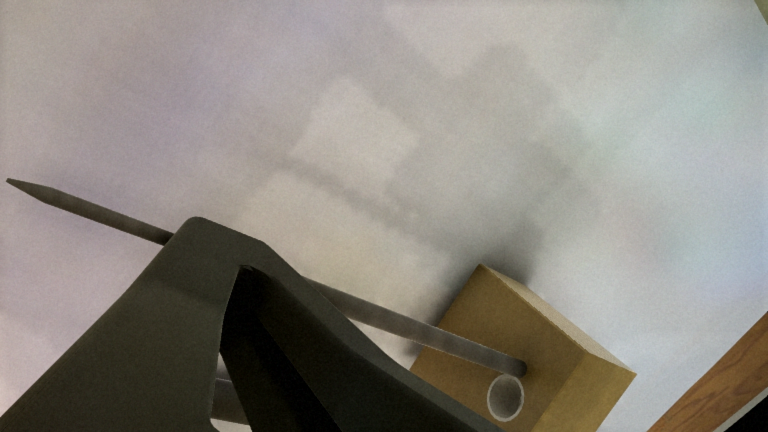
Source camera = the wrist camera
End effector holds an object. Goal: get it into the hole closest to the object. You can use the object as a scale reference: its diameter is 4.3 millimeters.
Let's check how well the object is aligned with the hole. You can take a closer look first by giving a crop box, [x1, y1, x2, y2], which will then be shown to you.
[410, 272, 570, 432]
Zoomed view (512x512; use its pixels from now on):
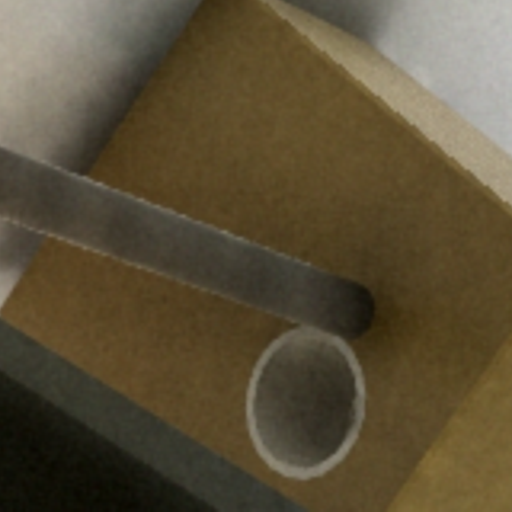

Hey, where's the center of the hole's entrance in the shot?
[304, 401]

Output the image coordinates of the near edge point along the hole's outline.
[354, 420]

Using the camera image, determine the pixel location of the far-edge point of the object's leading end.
[328, 304]

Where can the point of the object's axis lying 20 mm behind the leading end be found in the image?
[177, 247]

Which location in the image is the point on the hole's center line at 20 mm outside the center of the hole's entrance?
[124, 343]

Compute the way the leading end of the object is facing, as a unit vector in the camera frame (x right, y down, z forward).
[0.74, 0.38, 0.55]

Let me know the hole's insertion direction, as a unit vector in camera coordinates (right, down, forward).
[0.75, 0.38, 0.54]

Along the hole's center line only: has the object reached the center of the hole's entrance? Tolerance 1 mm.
Yes

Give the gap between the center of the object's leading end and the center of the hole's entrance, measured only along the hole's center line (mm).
0.5 mm

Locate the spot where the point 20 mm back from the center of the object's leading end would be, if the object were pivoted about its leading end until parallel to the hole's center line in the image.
[174, 245]

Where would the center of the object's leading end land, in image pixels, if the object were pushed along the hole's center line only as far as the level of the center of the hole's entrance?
[354, 312]

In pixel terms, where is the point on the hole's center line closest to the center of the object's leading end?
[299, 399]

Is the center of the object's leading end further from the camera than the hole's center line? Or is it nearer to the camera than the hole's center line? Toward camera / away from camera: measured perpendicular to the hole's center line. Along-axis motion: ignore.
Nearer

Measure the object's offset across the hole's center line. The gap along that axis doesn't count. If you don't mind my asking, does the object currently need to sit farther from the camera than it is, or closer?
farther

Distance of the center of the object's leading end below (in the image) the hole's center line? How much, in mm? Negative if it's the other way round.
-7.5

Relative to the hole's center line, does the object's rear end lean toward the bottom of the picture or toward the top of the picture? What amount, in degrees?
0°
